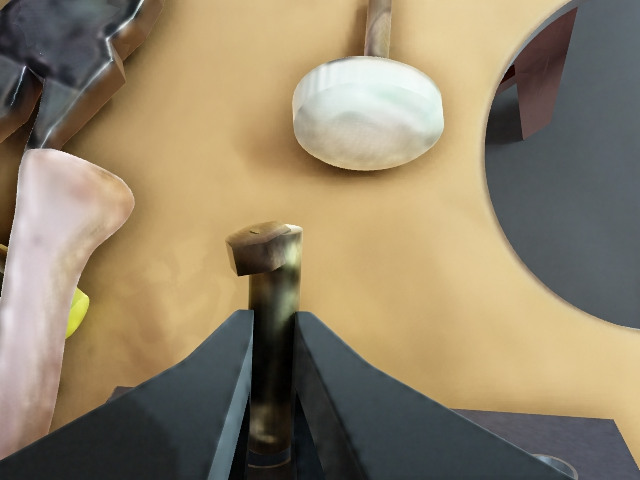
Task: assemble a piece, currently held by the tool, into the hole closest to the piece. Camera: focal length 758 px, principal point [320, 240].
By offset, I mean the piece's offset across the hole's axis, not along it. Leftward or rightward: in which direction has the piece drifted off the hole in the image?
Rightward
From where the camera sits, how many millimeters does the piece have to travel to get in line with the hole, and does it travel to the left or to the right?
0.7 mm, to the left
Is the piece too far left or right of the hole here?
right
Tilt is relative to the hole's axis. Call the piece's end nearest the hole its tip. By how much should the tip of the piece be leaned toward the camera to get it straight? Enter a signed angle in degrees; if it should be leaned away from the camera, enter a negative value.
-5°
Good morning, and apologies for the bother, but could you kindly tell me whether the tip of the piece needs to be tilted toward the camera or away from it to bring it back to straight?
Away
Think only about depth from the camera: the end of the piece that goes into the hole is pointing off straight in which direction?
Toward the camera
